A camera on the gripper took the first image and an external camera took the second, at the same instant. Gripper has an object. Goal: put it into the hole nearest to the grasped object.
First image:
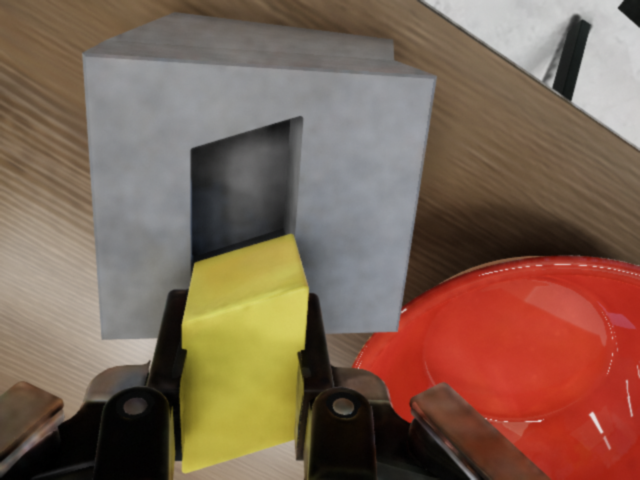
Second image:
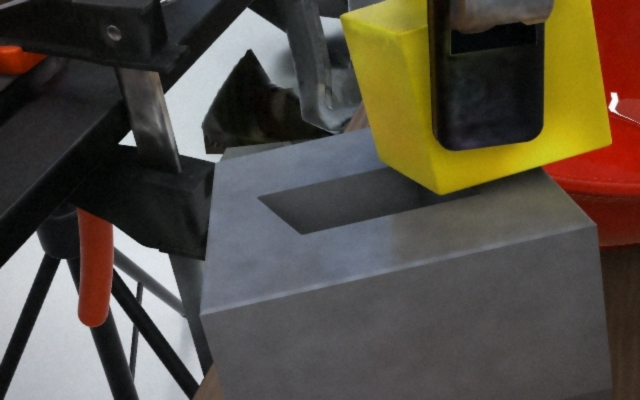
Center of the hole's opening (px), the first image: (244, 206)
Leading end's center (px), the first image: (242, 312)
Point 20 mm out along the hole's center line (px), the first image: (250, 234)
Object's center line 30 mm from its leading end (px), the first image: (240, 367)
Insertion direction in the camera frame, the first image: [-0.18, -0.39, 0.90]
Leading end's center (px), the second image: (489, 153)
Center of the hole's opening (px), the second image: (361, 195)
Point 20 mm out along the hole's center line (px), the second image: (345, 114)
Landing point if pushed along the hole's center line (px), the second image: (490, 165)
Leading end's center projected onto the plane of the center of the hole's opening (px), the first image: (241, 307)
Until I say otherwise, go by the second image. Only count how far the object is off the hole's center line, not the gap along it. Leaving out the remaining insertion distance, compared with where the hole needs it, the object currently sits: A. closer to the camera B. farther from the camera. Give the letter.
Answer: B
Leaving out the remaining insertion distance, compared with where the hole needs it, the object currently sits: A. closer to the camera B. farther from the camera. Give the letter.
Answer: B
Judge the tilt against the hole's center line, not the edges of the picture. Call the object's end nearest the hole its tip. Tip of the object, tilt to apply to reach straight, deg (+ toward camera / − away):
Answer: 5°
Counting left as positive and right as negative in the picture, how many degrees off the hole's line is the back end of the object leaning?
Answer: 4°
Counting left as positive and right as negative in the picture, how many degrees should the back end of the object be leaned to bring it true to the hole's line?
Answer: -4°
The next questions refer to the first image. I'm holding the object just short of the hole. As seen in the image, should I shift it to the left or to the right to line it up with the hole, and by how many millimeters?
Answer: To the right, 5.2 mm
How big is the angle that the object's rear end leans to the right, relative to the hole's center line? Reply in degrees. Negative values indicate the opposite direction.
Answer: -4
